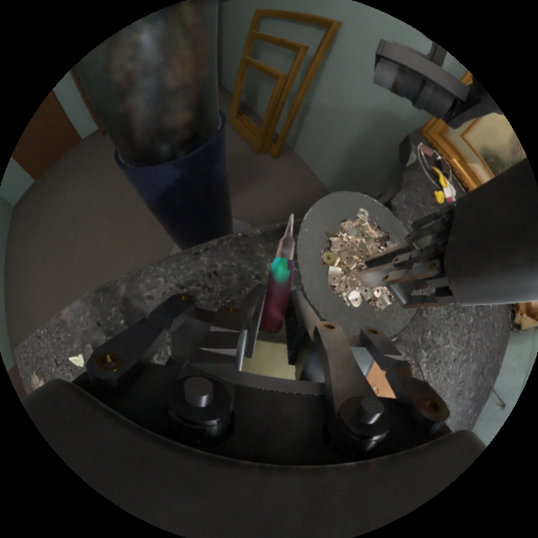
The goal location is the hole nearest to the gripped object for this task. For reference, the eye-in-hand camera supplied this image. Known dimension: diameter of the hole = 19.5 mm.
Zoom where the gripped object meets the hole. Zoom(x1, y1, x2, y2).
zoom(220, 230, 360, 370)
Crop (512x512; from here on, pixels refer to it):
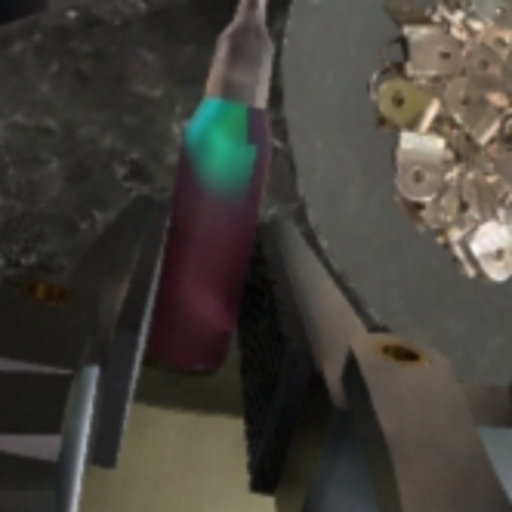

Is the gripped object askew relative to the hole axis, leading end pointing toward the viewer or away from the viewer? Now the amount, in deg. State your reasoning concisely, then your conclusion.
If it were straight, the gripped object would be seen about 77° from end-on
It's seen about 72° from end-on
Its rear end leans 77 - 72 = 5° toward the viewer, so its leading end points away from the viewer
=> 5 deg away
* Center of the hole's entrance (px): (173, 362)
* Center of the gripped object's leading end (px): (185, 355)
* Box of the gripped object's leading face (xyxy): [143, 340, 227, 371]
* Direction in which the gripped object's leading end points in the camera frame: [-0.18, 0.98, 0.03]
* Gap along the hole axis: 4.7 mm
